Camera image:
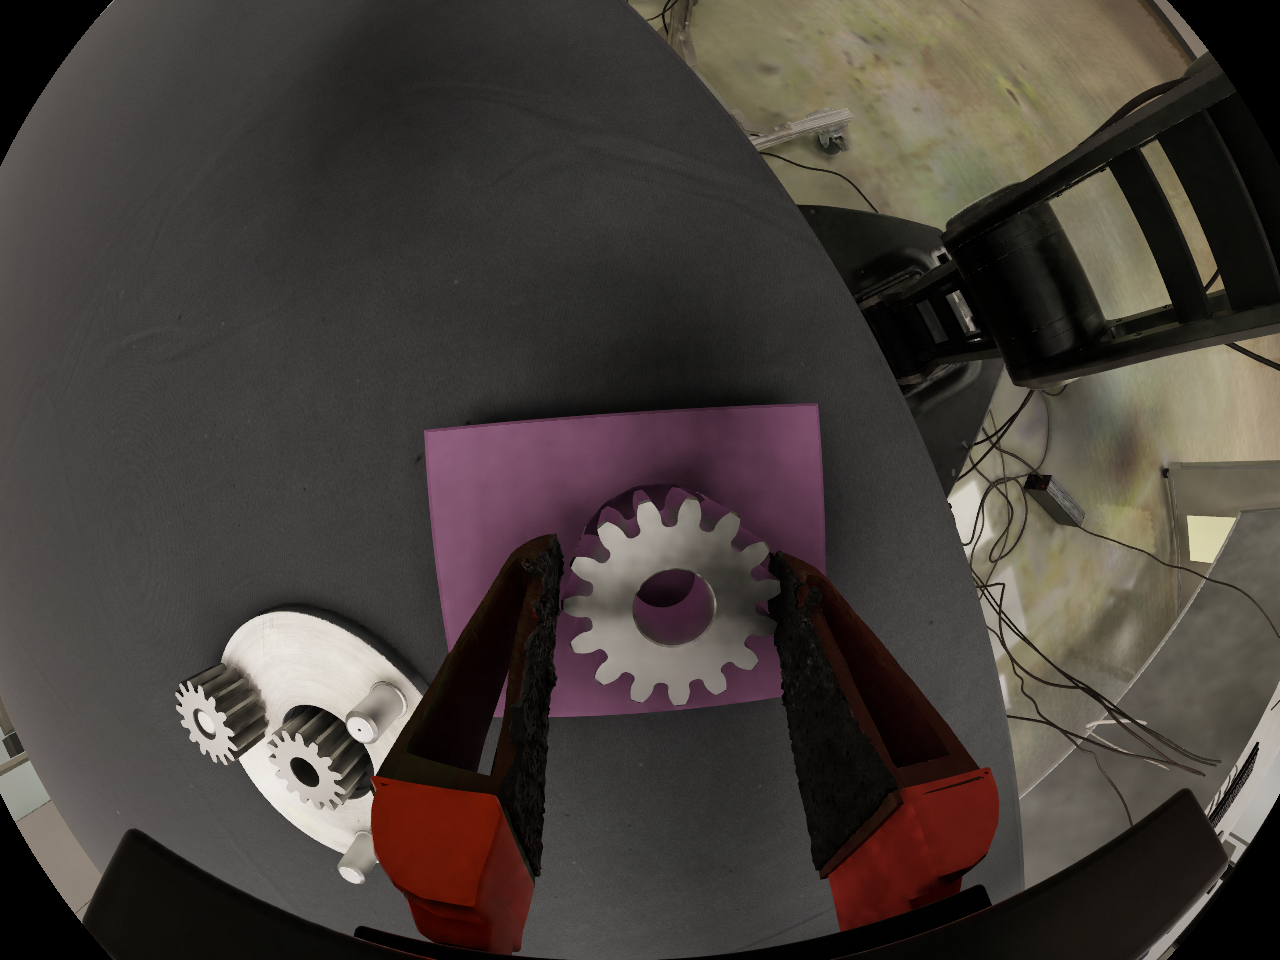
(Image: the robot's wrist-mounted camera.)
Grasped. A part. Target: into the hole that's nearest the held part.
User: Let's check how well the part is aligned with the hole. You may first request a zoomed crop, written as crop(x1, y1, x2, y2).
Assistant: crop(500, 380, 850, 730)
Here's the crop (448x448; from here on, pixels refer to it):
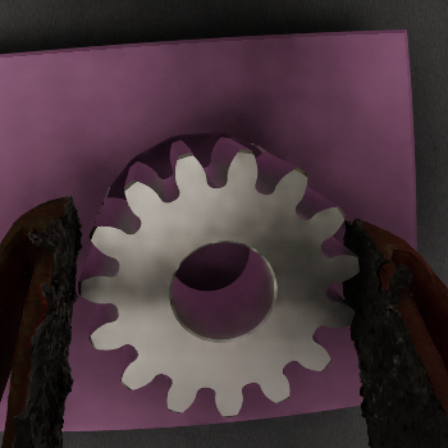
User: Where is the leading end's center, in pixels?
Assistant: [208, 251]
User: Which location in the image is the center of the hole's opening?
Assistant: [204, 240]
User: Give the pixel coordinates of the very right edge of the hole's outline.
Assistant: [310, 238]
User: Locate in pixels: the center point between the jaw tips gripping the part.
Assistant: [214, 245]
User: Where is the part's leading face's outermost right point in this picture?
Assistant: [319, 248]
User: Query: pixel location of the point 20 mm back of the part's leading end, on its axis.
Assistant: [220, 283]
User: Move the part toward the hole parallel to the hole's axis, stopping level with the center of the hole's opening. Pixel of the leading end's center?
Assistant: [201, 230]
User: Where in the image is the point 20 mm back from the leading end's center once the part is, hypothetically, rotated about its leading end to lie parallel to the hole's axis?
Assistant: [218, 280]
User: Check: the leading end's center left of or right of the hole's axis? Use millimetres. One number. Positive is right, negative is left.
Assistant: -0.7
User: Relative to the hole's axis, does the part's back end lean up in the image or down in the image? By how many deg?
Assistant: Down, 1.2°
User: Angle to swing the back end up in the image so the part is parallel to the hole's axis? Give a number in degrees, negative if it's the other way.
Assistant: 1.2
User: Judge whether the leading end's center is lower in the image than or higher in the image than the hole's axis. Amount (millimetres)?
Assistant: Higher, 2.2 mm
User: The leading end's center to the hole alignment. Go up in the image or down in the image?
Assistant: Down
